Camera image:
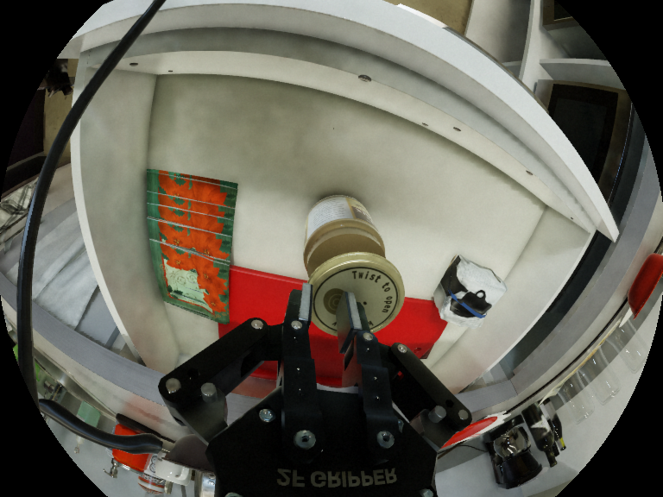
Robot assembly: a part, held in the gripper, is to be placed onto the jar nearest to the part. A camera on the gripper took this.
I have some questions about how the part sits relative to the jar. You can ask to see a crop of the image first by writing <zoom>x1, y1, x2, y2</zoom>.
<zoom>260, 210, 410, 360</zoom>
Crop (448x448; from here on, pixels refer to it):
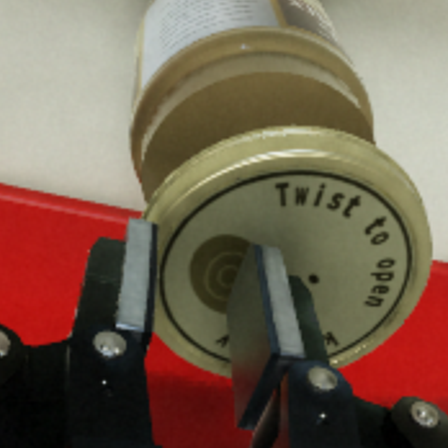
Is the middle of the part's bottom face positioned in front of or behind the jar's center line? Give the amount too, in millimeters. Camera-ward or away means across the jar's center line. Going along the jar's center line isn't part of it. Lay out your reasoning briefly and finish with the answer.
Leading end at (283, 259), jar at (261, 178)
Gap along the axis ≈ 30.1 mm
Pushed straight on, it lands at (266, 185)
Its miss has a component of 8.1 px away from the viewer
Scale that way ≈ 2.85 px/mm
Offset = 8.1 / 2.85 = 2.8 mm
=> behind, 2.8 mm
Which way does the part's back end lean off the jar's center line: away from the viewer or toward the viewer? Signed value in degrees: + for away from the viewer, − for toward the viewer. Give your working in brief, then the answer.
Leading end at (283, 259)
10 mm back along its center line: (288, 285)
If it were straight, that would be at (289, 288)
The difference has a component of 3.0 px toward the viewer
At about 2.92 px/mm, that's 3.0 / 2.92 = 1.0 mm
Its back end leans asin(1.0 / 10) = 6° that way, so its leading end points away from the viewer
=> -6
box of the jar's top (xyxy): [140, 71, 377, 265]
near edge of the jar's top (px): (238, 73)
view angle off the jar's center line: 37°
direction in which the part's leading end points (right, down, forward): [-0.05, -0.43, 0.90]
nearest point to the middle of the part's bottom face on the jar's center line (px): (277, 251)
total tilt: 6°
